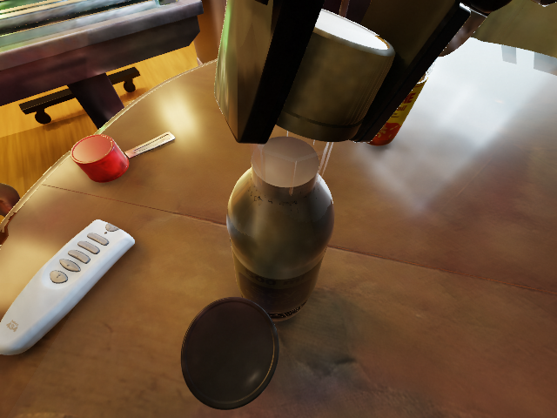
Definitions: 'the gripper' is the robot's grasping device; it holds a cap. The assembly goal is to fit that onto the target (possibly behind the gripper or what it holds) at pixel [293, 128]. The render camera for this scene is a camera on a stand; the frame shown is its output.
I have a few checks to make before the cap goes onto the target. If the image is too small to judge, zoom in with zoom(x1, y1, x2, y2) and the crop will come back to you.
zoom(160, 0, 430, 270)
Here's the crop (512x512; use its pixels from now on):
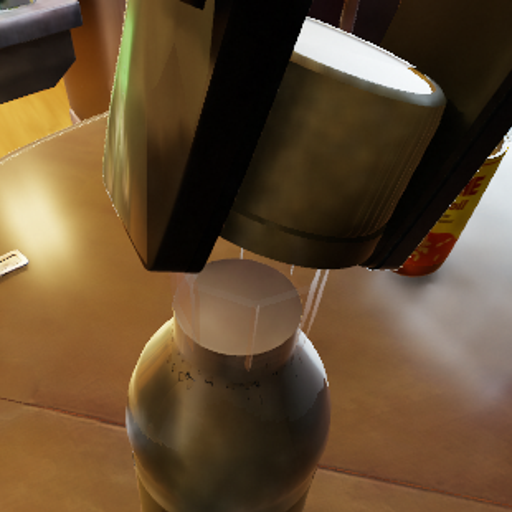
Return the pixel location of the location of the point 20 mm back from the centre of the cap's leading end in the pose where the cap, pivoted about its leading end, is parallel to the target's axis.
(293, 48)
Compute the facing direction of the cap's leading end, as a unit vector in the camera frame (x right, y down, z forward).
[-0.28, 0.65, 0.70]
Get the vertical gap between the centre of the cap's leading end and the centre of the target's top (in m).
0.0083 m
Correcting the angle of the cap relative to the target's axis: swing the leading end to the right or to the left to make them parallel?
Right
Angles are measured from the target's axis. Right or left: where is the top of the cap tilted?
right
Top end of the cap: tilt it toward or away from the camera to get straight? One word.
toward
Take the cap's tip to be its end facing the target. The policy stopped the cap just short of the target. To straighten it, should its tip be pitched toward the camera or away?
Its tip should be pitched away from the camera.
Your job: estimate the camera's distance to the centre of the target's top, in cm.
8.2 cm
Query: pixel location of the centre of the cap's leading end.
(272, 202)
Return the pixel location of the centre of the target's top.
(252, 242)
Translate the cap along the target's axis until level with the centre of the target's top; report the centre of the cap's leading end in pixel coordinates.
(266, 246)
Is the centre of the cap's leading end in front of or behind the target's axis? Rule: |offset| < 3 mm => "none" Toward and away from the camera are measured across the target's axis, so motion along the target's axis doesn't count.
none
